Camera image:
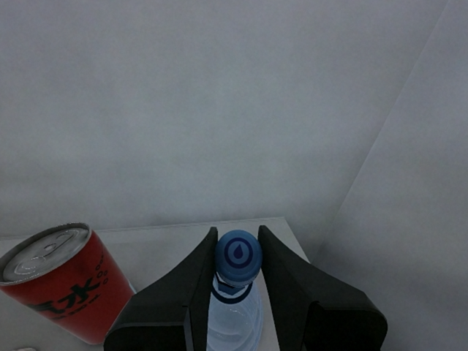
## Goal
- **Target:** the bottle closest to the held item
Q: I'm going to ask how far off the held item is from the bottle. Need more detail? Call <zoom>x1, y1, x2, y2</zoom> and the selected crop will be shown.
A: <zoom>180, 200, 280, 300</zoom>
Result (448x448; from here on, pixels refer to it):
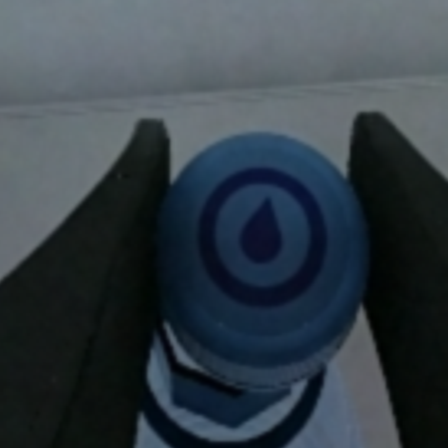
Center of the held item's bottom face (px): [259, 264]

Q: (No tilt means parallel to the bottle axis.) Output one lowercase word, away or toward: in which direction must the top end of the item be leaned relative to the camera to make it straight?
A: away
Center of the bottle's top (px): [229, 300]
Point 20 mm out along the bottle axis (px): [231, 221]
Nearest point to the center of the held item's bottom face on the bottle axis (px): [229, 277]
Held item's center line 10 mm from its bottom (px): [261, 240]

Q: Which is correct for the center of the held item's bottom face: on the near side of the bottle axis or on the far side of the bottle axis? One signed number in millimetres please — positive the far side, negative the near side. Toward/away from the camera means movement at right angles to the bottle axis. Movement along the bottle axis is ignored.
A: 2.3

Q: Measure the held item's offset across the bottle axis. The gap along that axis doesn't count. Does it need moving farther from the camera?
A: No.
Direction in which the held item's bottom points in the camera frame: [-0.01, 0.73, 0.68]
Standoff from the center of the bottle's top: 6.3 mm
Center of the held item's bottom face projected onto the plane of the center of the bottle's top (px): [257, 286]
